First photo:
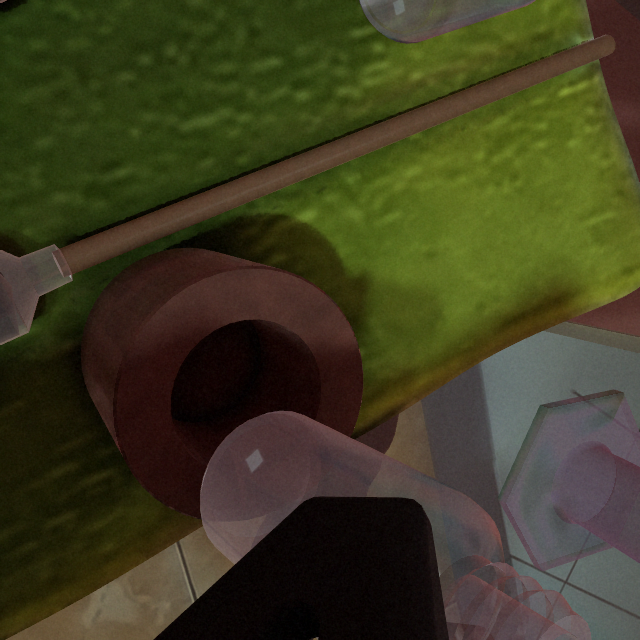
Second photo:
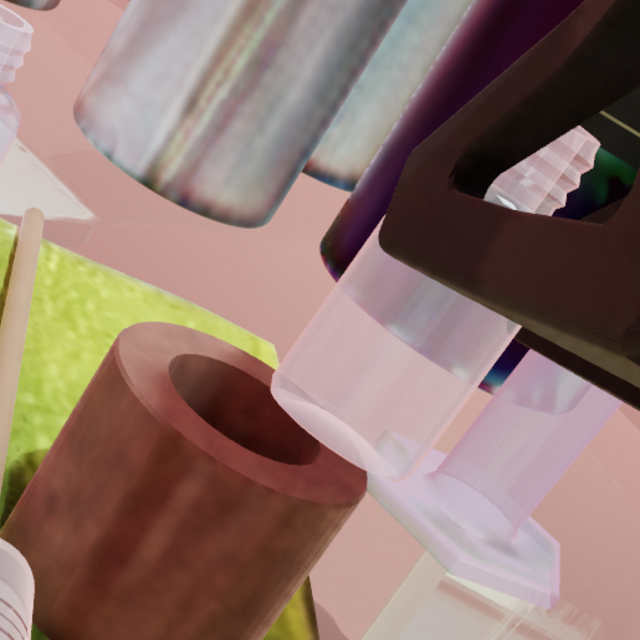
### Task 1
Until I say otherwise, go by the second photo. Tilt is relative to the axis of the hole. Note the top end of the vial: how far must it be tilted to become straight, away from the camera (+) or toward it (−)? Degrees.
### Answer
-10.8°

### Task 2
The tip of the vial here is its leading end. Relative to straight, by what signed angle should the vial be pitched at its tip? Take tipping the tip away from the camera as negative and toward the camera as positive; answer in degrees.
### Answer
-10.8°

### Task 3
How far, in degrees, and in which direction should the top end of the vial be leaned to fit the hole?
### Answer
1.5° to the left

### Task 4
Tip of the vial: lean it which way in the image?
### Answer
Right

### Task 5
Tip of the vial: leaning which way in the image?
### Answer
Left

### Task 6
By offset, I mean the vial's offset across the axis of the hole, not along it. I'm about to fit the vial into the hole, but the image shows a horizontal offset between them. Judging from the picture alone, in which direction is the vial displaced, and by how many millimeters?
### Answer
Right, 12.2 mm.

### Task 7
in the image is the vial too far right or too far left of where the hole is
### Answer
too far right

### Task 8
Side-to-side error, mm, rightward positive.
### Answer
12.2 mm
